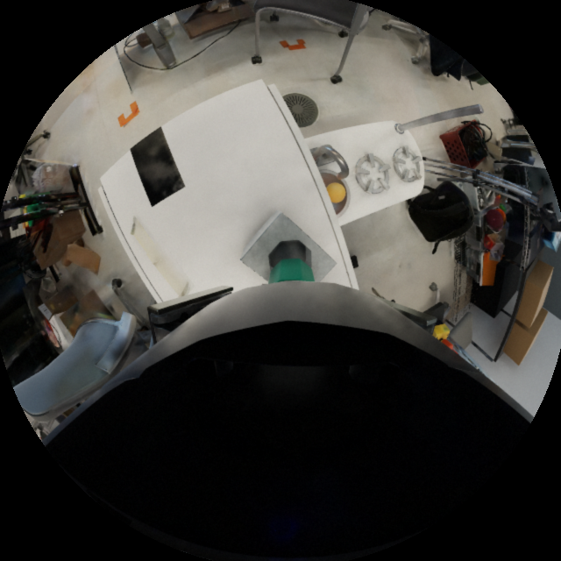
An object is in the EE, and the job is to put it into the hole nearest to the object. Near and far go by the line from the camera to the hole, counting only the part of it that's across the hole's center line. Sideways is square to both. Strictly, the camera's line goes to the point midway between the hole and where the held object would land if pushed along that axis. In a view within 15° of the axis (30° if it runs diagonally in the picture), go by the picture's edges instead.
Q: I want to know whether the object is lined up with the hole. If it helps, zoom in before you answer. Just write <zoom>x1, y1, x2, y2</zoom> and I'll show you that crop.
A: <zoom>230, 230, 360, 360</zoom>
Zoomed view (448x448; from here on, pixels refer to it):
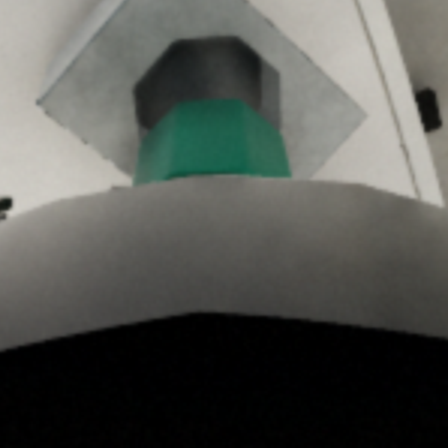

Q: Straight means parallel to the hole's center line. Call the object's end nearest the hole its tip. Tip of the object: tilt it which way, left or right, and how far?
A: 10.3° to the left

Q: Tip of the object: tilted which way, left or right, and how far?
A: 10.3° to the right

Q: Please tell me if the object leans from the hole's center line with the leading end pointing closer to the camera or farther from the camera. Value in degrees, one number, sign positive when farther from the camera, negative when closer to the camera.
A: -1.5

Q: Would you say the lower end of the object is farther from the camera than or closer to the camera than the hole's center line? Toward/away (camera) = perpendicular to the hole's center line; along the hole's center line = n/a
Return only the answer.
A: farther

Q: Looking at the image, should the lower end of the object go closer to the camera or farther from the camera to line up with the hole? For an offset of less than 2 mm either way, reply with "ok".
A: closer

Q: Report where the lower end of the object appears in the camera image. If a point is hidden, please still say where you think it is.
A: [212, 164]

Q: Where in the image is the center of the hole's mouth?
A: [209, 110]

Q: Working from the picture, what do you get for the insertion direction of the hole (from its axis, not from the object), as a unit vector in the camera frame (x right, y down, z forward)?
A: [-0.11, -0.38, 0.92]

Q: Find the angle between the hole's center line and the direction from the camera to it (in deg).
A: 19.5

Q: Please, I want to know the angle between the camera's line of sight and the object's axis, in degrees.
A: 27.4

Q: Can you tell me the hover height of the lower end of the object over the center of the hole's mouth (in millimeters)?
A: 5.3

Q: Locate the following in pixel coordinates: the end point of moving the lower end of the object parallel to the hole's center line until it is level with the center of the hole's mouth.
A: [209, 157]

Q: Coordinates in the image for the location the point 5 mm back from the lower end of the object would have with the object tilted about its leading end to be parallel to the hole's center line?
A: [215, 170]
